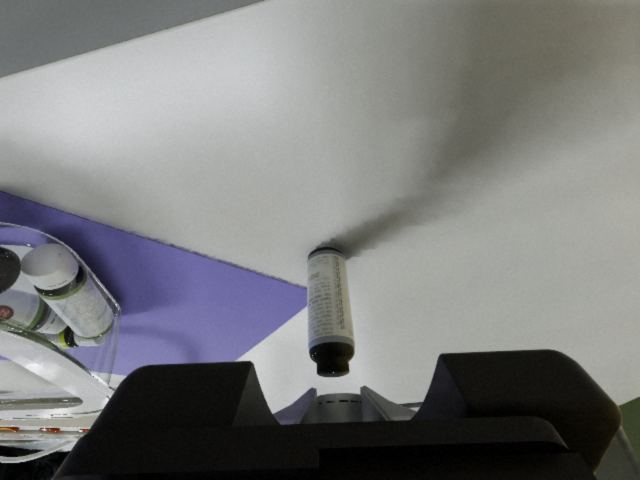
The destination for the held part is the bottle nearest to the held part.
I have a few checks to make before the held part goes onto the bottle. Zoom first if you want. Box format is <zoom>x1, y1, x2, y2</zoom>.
<zoom>290, 360, 390, 460</zoom>
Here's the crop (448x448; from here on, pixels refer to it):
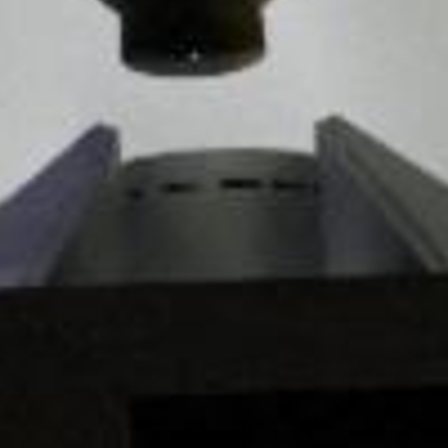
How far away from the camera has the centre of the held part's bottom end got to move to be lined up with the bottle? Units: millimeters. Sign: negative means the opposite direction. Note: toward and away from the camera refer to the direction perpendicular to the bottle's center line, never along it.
-0.2
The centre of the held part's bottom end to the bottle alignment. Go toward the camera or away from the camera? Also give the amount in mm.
0.2 mm toward
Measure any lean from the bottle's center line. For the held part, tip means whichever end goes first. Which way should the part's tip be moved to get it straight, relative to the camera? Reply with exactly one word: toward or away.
away
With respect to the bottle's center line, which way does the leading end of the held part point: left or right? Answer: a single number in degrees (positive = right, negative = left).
1.2
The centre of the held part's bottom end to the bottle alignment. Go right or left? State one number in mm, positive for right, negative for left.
-2.0
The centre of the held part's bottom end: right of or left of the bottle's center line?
Right
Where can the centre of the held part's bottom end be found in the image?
[219, 162]
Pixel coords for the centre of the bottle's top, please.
[193, 56]
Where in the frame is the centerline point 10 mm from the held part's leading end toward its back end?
[225, 271]
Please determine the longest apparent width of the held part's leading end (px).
203
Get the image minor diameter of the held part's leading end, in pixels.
28
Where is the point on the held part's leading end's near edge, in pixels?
[219, 147]
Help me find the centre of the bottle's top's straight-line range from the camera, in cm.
17.1 cm
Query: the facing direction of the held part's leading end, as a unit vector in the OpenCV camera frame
[-0.02, -0.84, 0.54]
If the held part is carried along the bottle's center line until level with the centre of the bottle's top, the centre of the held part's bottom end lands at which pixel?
[212, 55]
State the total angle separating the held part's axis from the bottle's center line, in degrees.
6.3
